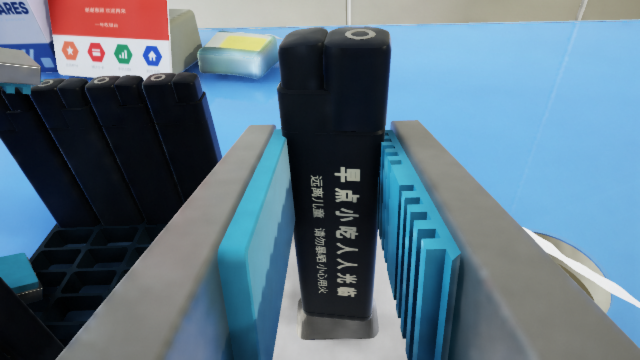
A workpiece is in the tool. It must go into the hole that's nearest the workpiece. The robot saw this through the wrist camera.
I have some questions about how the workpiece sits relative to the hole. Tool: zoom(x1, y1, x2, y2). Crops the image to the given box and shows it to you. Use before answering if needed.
zoom(270, 50, 560, 340)
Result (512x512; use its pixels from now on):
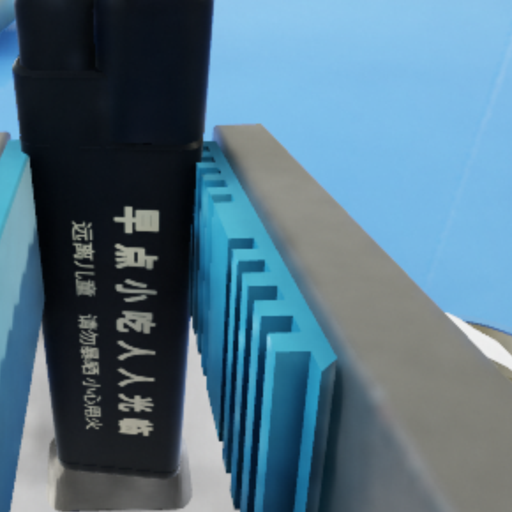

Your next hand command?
Twist the workpiece 7° counterclockwise, as seen from its tail end. Then slide it straight in.

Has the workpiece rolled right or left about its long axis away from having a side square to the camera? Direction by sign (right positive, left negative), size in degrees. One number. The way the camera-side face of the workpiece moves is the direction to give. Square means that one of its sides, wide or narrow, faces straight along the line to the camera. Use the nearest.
-7

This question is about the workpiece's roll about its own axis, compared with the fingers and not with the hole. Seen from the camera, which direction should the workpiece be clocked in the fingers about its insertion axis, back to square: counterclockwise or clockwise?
counterclockwise

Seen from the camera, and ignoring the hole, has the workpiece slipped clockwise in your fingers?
Yes
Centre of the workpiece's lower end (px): (119, 448)
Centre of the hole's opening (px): (118, 468)
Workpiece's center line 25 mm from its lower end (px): (117, 346)
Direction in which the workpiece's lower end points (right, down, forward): [0.04, 0.79, 0.61]
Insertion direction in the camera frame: [0.05, 0.78, 0.62]
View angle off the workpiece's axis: 34°
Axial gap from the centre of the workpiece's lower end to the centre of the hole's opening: 6 mm
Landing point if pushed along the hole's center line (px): (120, 468)
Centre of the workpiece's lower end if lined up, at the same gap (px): (117, 449)
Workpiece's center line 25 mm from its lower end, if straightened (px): (116, 348)
